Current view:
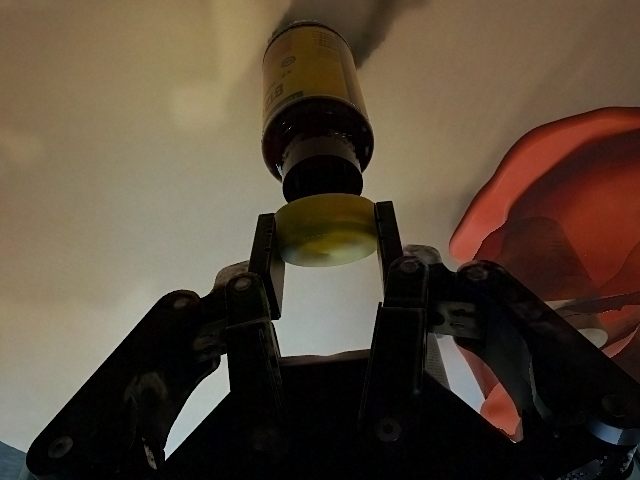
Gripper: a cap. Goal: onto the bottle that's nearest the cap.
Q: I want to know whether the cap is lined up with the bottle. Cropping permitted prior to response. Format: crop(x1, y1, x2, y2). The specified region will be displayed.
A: crop(250, 120, 410, 280)
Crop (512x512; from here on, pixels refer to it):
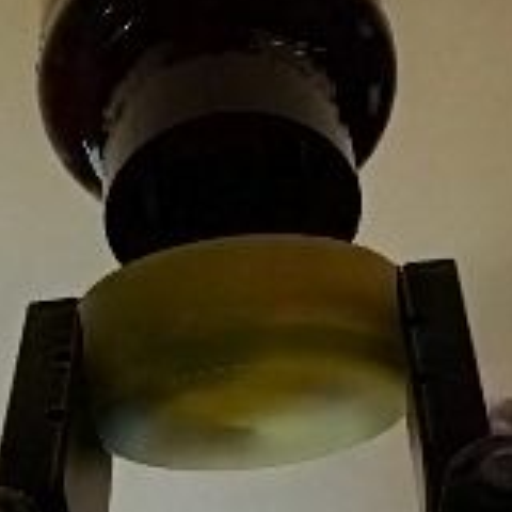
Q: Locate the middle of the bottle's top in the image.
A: (233, 217)
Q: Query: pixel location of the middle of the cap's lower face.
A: (240, 309)
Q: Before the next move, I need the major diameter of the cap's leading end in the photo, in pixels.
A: 332 px
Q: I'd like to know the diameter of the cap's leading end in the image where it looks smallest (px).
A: 133 px
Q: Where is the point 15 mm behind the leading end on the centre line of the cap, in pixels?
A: (253, 426)
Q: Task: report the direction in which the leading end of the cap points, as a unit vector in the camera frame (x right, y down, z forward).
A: [-0.10, -0.93, 0.36]
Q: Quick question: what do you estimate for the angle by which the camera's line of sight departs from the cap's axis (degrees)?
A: 66°
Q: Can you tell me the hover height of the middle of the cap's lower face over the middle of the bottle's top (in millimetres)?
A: 14.9 mm
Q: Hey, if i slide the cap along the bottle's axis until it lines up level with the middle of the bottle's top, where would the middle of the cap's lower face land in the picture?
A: (232, 228)
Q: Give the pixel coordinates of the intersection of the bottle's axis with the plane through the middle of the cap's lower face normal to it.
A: (242, 298)
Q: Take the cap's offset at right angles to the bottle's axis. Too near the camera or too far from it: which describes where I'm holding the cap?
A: Too far from it.
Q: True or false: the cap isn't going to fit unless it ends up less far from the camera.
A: True
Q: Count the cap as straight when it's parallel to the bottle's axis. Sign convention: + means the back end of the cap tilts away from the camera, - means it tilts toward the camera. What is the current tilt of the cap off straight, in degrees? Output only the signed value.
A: +23
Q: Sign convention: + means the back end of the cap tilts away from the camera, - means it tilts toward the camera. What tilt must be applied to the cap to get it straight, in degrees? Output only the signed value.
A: -23
